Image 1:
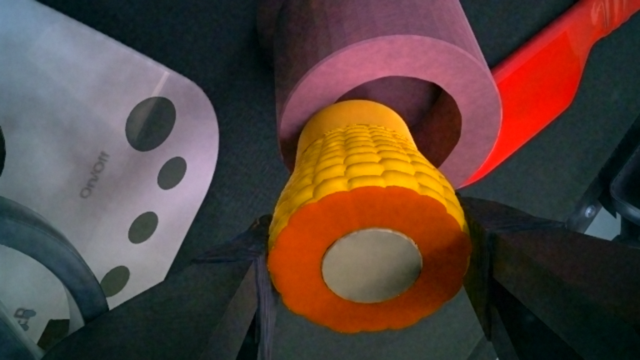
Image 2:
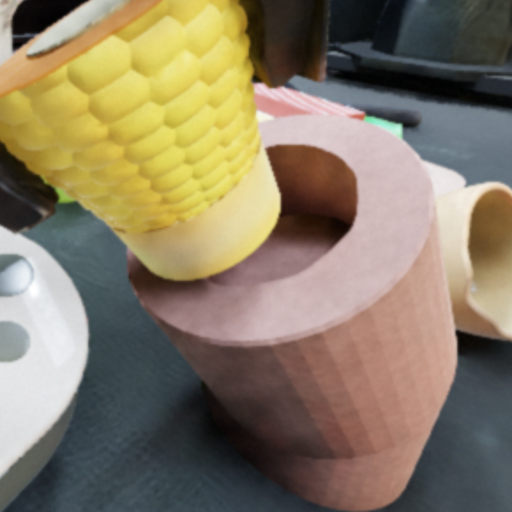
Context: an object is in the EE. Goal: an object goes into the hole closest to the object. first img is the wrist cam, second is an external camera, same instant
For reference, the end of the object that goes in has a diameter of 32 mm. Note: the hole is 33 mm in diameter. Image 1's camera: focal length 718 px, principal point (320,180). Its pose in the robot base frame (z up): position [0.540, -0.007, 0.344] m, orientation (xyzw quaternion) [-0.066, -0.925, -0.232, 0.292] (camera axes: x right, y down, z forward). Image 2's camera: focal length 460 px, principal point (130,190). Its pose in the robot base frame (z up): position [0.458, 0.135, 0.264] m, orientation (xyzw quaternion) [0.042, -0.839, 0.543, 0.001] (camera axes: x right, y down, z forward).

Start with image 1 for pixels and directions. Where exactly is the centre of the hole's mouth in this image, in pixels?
(390,135)
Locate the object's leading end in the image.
(354,147)
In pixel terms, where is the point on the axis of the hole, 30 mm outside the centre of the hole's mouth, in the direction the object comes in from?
(412,228)
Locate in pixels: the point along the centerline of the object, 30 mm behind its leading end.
(366,233)
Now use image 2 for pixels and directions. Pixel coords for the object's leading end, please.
(207,223)
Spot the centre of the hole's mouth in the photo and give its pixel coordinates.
(256,207)
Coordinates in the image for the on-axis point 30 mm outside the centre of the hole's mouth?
(187,61)
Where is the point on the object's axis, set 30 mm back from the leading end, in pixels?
(120,76)
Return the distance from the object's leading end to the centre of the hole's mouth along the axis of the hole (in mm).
2 mm
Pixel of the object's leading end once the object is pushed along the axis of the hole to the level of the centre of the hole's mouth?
(212,232)
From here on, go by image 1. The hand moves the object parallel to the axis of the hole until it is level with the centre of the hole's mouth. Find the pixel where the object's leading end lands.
(353,141)
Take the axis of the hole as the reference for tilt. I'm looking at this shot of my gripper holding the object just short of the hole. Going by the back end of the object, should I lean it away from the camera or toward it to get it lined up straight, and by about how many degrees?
Away from the camera, 6°
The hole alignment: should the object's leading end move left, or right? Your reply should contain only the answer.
right
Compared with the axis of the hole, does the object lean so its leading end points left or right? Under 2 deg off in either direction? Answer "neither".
neither
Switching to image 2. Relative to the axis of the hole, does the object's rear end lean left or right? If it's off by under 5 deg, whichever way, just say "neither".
neither
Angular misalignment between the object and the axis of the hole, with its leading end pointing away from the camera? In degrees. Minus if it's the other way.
-5
